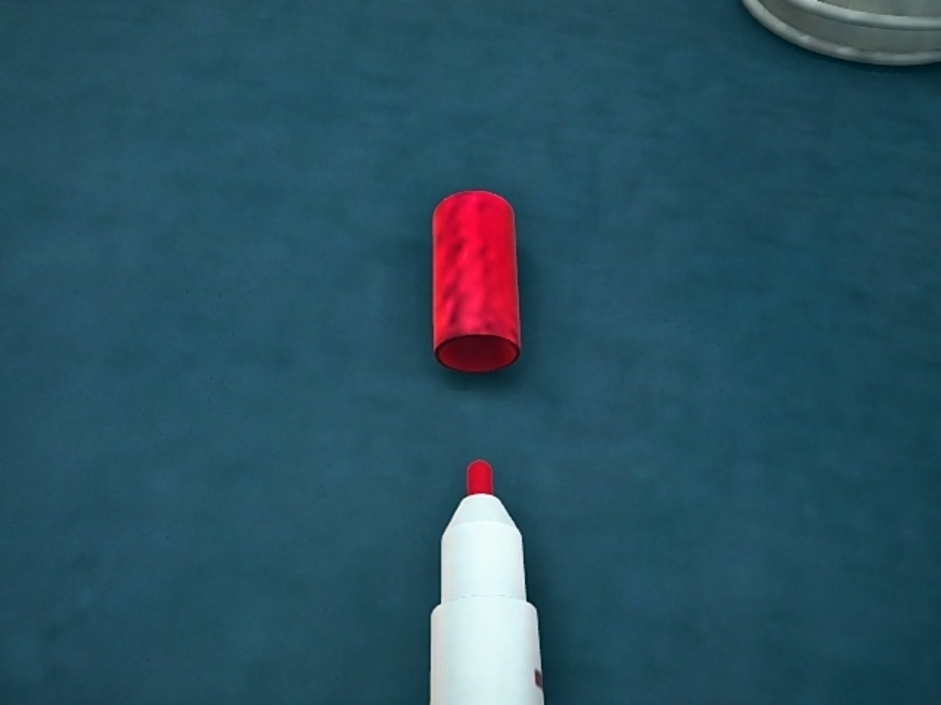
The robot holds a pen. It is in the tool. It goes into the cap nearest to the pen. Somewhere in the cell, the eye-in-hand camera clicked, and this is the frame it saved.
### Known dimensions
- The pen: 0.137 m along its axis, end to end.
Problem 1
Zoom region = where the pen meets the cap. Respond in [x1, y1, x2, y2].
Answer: [310, 250, 720, 660]
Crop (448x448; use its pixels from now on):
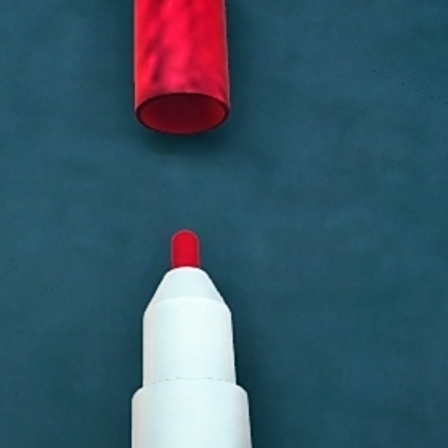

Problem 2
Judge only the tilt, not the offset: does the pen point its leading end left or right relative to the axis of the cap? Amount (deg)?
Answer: 0 degrees

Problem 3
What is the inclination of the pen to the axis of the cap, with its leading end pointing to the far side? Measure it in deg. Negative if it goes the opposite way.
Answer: 13

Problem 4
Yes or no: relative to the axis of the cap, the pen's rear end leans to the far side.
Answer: No

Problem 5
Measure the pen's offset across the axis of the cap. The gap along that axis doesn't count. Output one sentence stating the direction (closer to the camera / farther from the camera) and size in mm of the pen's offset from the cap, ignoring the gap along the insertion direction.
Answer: The pen is 4 mm closer to the camera.

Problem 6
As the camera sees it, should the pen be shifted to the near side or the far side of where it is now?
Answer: the far side
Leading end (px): (184,233)
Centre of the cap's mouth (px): (182,115)
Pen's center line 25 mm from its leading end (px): (190,405)
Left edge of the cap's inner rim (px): (140,116)
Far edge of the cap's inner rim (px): (183,133)
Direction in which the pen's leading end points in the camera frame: [-0.02, -0.77, 0.64]
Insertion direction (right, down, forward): [-0.02, -0.89, 0.45]
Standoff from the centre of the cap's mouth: 2.1 cm
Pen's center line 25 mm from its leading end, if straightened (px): (189,416)
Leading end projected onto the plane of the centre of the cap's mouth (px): (181,103)
